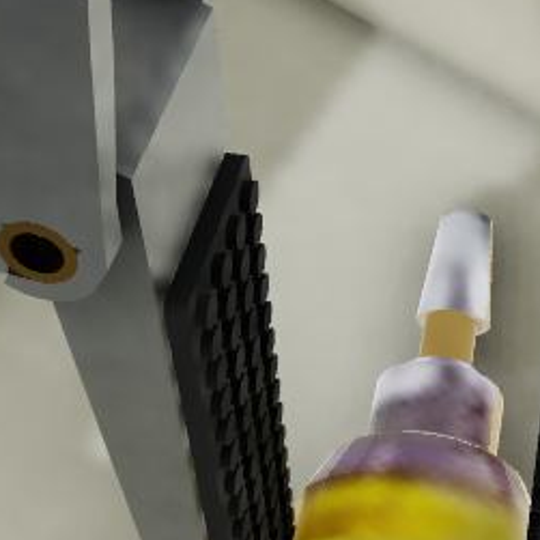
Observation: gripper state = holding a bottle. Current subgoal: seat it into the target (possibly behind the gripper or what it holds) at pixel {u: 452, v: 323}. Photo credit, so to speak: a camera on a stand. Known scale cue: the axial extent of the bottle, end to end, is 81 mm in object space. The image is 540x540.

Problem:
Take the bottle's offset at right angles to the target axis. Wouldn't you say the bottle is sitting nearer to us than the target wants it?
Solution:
Yes
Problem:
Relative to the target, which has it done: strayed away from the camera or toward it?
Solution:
toward
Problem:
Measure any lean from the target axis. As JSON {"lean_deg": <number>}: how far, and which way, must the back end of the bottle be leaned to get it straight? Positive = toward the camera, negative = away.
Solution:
{"lean_deg": -14}
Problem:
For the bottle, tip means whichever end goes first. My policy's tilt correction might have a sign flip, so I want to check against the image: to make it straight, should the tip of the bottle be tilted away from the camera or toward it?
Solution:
The tip should be tilted toward the camera.
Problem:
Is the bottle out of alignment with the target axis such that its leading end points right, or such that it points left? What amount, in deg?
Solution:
1° right
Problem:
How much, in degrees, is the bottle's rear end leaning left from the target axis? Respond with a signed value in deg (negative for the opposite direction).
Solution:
1
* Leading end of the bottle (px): (450, 324)
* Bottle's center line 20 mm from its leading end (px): (430, 448)
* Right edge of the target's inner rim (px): (483, 327)
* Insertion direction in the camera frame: [0.13, -0.94, 0.31]
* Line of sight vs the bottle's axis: 57°
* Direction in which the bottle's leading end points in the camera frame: [0.13, -0.84, 0.53]
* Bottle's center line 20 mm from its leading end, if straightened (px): (431, 460)
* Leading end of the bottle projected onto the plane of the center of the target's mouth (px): (452, 313)
